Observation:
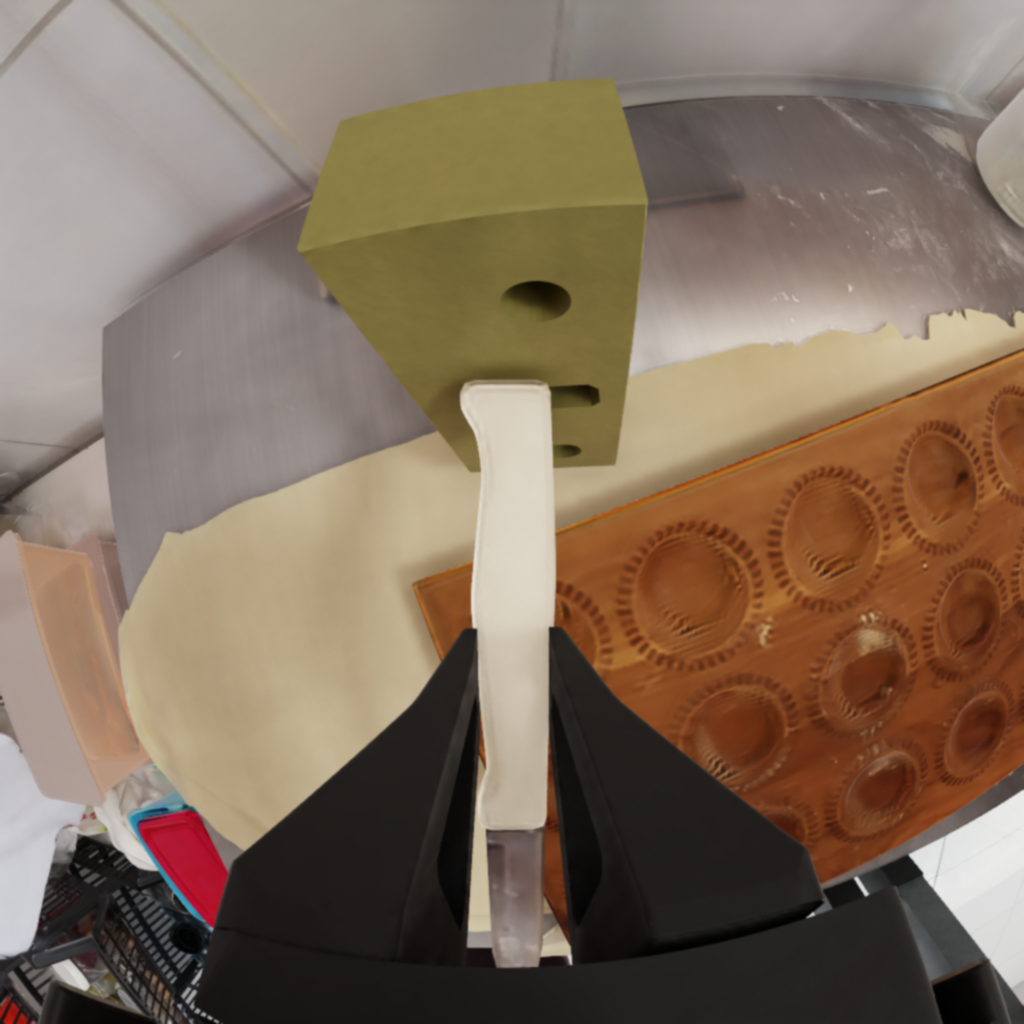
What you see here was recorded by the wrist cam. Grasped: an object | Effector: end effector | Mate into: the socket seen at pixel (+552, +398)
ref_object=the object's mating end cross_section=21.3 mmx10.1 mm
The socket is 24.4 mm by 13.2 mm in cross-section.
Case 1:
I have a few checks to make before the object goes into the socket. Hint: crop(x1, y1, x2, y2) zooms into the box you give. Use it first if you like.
crop(250, 250, 780, 780)
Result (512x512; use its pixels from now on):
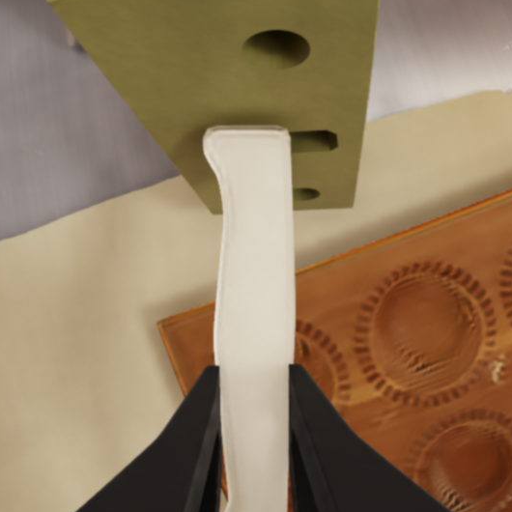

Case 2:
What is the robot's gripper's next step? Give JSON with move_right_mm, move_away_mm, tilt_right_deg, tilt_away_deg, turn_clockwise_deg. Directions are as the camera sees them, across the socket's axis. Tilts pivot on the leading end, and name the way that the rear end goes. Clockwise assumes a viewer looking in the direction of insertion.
{"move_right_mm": 11.3, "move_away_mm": 12.0, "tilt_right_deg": 1, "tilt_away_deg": -8, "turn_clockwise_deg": -10}

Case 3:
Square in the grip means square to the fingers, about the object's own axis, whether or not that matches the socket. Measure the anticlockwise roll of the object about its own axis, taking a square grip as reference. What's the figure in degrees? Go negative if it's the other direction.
-1
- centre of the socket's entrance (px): [292, 143]
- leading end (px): [247, 129]
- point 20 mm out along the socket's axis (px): [295, 214]
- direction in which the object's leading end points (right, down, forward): [0.00, -1.00, 0.09]
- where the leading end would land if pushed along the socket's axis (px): [247, 123]
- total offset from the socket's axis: 16.4 mm
